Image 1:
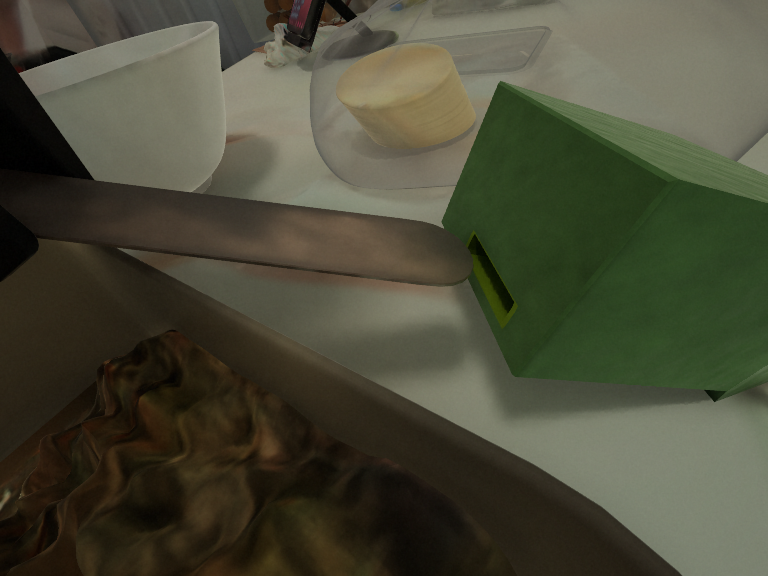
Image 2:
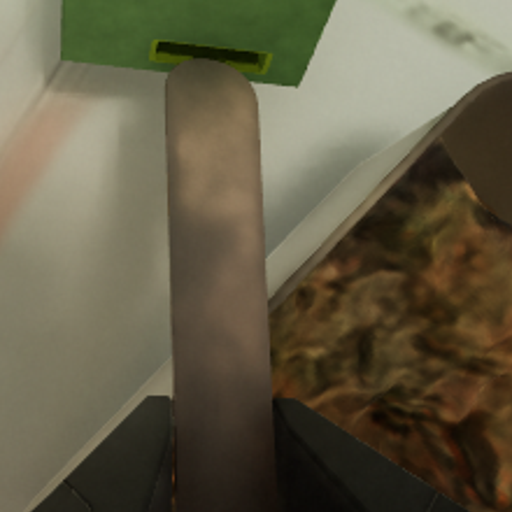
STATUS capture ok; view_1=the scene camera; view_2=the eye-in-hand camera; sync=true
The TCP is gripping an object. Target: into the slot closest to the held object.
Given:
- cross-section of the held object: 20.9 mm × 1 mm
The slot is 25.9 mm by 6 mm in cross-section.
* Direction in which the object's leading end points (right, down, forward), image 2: [0.05, -0.83, 0.55]
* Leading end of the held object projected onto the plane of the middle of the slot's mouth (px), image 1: (492, 259)
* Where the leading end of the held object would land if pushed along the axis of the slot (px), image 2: (210, 44)
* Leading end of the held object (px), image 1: (470, 256)
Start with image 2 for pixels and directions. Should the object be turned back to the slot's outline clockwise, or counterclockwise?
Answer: counterclockwise
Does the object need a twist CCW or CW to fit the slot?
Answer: It needs a 5° twist CCW.
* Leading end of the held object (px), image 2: (210, 60)
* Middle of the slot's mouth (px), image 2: (210, 57)
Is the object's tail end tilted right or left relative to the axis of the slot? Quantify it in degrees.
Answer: 0°
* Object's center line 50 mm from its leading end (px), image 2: (217, 253)
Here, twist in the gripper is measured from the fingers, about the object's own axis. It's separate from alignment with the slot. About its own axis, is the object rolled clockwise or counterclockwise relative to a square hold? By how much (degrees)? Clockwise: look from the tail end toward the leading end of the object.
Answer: Clockwise, 13°
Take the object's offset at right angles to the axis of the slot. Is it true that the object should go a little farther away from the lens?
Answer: Yes
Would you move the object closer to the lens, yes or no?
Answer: No
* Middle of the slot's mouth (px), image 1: (486, 274)
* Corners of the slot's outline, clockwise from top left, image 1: (474, 233), (514, 303), (500, 324), (465, 252)
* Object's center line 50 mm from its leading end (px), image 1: (229, 226)
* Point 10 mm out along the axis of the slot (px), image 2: (211, 87)
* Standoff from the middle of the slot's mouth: 5.4 mm
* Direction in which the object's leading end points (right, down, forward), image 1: [0.97, 0.09, 0.24]
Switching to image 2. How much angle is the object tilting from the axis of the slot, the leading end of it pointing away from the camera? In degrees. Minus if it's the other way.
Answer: -2
